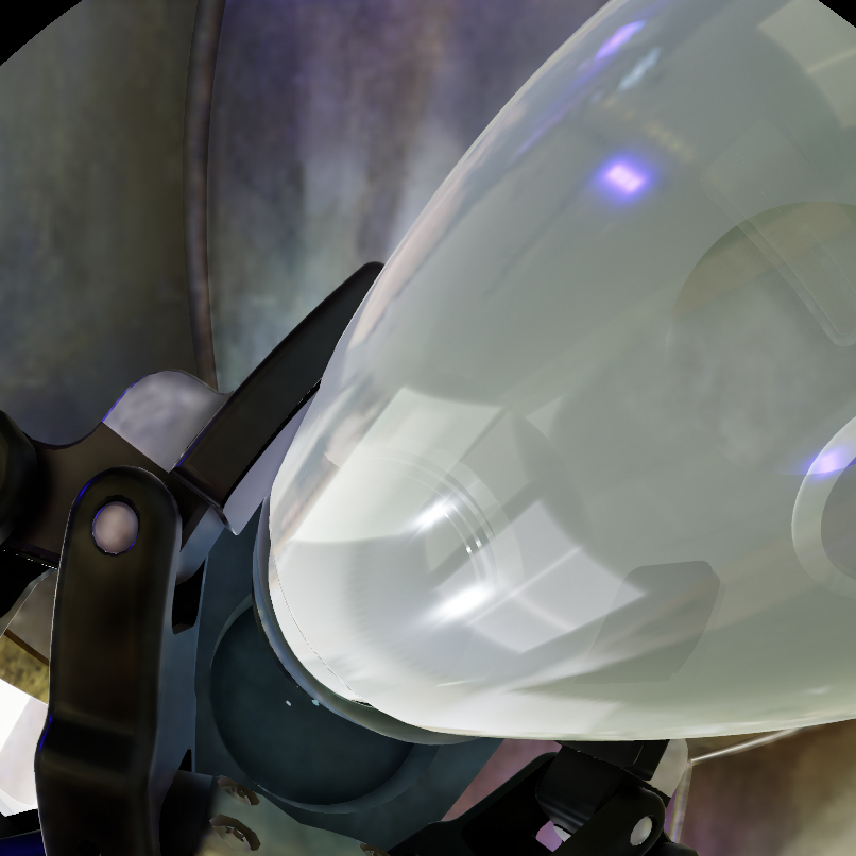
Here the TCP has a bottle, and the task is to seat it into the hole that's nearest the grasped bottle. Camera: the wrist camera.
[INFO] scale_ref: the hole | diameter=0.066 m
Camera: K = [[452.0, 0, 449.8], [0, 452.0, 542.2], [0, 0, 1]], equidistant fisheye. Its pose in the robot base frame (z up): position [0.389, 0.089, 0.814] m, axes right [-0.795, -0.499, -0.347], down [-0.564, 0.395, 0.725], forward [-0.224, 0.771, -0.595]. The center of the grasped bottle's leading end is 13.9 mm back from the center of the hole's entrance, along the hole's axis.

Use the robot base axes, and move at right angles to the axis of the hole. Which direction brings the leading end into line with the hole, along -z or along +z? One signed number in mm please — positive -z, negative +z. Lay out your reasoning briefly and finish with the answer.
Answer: Move right ≈ -3.9 mm, along [-0.92, 0.00, -0.40]
Move down in the image ≈ 22.6 mm, along [-0.40, 0.00, 0.92]
z: -3.9 × -0.4 + 22.6 × 0.92 = 22.4 mm
=> -22.4

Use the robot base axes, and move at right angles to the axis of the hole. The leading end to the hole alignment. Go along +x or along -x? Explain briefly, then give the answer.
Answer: Move right ≈ -3.9 mm, along [-0.92, 0.00, -0.40]
Move down in the image ≈ 22.6 mm, along [-0.40, 0.00, 0.92]
x: -3.9 × -0.92 + 22.6 × -0.4 = -5.5 mm
=> -x

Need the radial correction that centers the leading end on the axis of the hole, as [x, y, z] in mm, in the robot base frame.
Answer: [-5.5, 0.0, 22.3]

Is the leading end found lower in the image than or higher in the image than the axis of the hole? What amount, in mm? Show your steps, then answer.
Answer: Leading end at [375, 592], hole at [338, 687]
Gap along the axis ≈ 13.9 mm
Pushed straight in, it lands at [357, 607]
Its miss has a component of 82.1 px up in the image
Scale that way ≈ 3.63 px/mm
Offset = 82.1 / 3.63 = 22.6 mm
=> 22.6 mm higher

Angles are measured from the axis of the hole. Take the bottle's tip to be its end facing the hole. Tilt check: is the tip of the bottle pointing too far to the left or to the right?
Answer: left

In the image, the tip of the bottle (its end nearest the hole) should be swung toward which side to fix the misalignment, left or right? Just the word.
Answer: right

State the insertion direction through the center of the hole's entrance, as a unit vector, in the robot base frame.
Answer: [0.00, 1.00, 0.00]

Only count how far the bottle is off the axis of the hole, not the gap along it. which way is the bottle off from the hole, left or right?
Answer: right

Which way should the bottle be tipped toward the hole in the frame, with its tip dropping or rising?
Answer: dropping

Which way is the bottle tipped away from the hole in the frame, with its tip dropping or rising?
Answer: rising
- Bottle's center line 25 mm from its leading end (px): [424, 567]
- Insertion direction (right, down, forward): [-0.50, 0.40, 0.77]
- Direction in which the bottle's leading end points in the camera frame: [-0.53, 0.30, 0.79]
